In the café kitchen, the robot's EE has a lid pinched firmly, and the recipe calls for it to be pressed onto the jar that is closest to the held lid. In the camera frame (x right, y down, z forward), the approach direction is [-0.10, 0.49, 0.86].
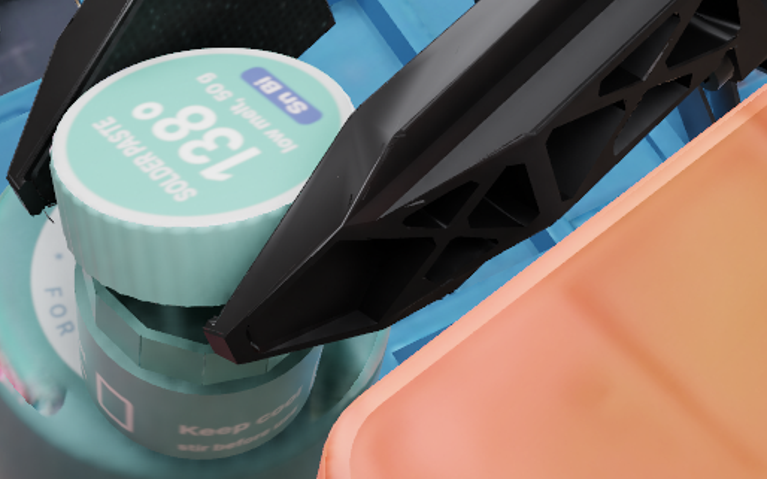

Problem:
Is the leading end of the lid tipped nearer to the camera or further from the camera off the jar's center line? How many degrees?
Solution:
nearer, 20°
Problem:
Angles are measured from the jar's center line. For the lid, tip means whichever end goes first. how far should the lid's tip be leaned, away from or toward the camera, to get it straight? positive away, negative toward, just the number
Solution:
+20°
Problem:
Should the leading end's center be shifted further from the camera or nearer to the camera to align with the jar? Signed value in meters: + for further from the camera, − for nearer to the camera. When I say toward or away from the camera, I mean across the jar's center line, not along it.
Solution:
+0.0002
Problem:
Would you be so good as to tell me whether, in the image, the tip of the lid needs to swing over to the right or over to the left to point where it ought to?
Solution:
It needs to swing 11° over to the left.
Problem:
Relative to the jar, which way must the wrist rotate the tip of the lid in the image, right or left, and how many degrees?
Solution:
Left, 11 degrees
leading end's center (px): (214, 210)
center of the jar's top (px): (209, 243)
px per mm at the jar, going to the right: 7.8
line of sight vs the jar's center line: 31°
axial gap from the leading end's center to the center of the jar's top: 0.0085 m
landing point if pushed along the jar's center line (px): (211, 245)
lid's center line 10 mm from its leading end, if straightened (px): (218, 166)
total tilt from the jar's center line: 22°
